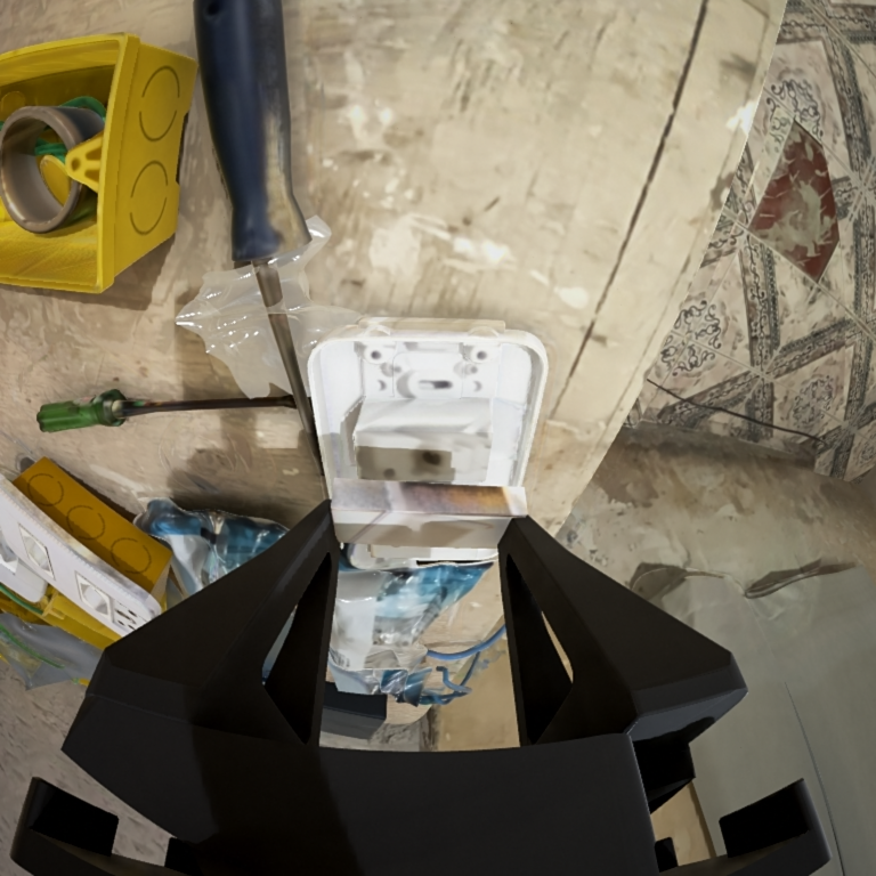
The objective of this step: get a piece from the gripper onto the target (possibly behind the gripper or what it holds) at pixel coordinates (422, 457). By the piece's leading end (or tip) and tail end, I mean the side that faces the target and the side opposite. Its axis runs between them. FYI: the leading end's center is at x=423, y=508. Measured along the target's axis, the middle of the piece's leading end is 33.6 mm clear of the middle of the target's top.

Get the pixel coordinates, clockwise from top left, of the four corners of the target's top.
x=351, y=429, x=494, y=432, x=486, y=483, x=357, y=480

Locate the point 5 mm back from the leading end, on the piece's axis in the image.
x=423, y=526

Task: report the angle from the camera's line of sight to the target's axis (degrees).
42

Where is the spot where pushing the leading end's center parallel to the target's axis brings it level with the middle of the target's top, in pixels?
x=424, y=429

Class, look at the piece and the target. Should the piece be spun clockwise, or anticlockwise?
anticlockwise

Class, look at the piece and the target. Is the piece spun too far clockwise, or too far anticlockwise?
clockwise

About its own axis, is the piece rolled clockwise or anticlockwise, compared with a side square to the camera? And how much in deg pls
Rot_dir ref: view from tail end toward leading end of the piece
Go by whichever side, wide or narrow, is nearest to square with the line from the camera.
7 deg clockwise

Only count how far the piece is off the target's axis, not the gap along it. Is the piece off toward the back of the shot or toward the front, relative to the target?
Toward the front

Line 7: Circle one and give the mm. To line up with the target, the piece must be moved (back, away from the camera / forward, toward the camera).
Back, away from the camera, 12.1 mm

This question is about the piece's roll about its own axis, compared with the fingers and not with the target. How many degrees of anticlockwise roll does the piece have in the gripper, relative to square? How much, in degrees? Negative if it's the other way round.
-6

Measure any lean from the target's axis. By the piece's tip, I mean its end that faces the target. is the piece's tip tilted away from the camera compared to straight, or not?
no
